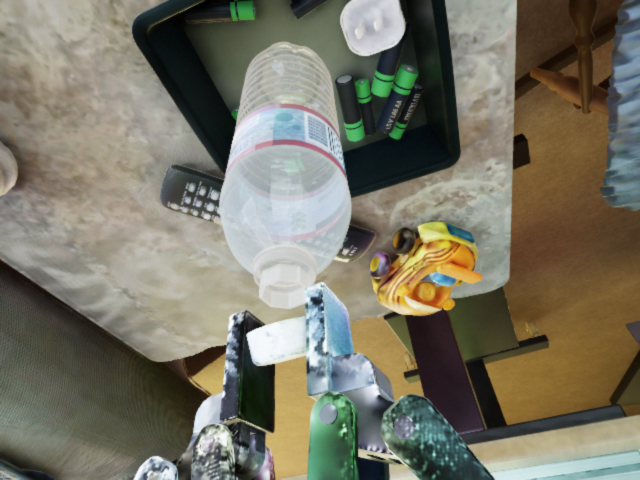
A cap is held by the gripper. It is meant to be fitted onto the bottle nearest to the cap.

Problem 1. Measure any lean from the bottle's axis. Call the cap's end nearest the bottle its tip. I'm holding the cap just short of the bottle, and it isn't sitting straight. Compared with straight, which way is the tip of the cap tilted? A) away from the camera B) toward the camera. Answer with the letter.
B

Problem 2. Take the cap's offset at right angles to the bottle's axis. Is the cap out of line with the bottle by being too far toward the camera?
Yes

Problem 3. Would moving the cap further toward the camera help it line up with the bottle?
No

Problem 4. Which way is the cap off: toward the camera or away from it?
Toward the camera, 13 mm.

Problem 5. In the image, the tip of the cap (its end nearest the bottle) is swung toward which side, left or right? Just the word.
left

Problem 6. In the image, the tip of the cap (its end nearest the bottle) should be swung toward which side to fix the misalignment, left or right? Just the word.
right

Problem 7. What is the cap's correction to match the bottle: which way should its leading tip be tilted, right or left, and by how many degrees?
Right, 14 degrees
